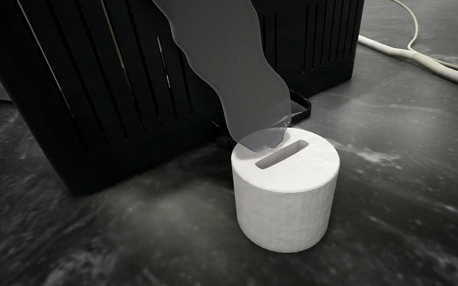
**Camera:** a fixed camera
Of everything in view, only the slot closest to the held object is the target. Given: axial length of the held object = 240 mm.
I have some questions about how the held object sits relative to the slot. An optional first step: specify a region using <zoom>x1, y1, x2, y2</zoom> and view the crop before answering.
<zoom>180, 0, 410, 230</zoom>
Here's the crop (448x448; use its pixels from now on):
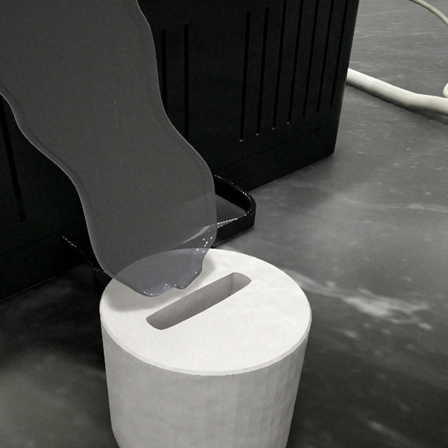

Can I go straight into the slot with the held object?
Not yet. Tilt the held object's top 19 degrees right and 14 degrees away from the camera, pivoting on its lower end. Move the held object 2.5 mm right and 3.6 mm towards the camera. Then push it straight in.
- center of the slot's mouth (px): [201, 299]
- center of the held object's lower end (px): [189, 280]
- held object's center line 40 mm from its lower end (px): [109, 117]
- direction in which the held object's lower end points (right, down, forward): [0.43, 0.64, 0.64]
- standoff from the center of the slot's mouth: 2.1 mm
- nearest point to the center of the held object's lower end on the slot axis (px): [201, 291]
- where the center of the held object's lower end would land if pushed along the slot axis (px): [189, 288]
